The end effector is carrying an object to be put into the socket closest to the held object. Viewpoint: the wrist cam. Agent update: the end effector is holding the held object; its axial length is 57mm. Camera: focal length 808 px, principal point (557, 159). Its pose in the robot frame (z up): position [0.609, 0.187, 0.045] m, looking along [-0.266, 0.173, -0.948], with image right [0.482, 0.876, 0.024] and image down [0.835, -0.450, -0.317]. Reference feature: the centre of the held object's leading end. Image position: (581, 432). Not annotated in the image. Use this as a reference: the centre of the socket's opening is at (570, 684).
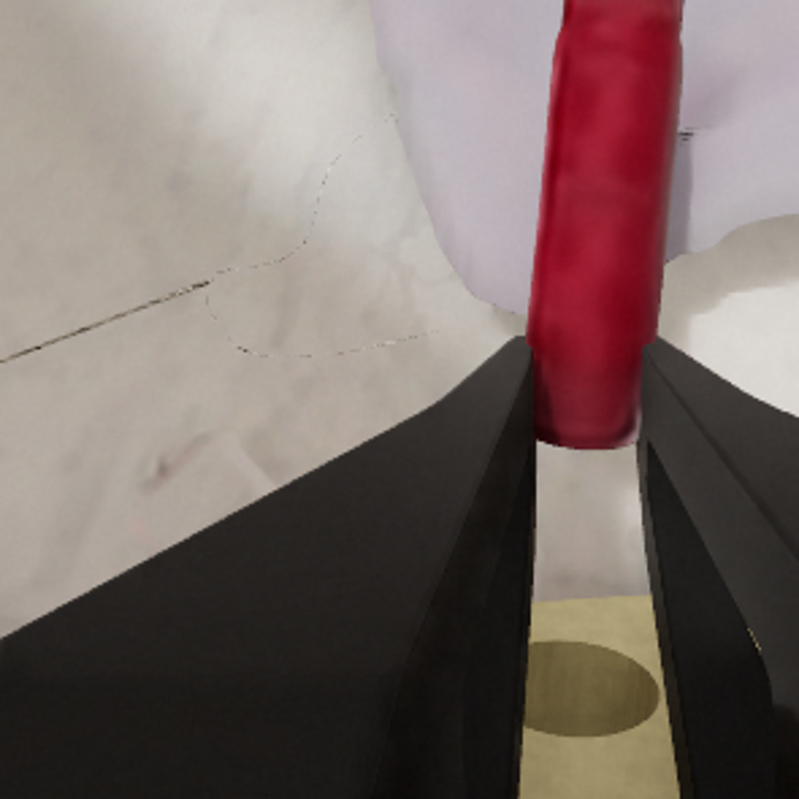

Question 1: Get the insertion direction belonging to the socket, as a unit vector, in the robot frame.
[0.79, -0.54, -0.28]
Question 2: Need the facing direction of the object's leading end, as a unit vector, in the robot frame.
[0.78, -0.53, -0.33]
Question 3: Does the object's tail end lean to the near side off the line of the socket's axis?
yes
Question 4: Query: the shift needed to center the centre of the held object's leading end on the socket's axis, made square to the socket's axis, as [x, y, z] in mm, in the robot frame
[0.8, 1.9, -1.5]
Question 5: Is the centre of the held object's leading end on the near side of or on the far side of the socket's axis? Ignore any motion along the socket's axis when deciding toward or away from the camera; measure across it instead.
near side
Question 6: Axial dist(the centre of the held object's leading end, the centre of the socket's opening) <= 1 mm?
no
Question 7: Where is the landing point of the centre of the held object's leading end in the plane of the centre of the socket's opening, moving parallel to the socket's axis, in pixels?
(554, 690)
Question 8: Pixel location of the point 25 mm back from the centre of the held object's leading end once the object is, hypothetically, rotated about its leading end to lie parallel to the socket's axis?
(601, 234)
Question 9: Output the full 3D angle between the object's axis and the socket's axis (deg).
3.3°
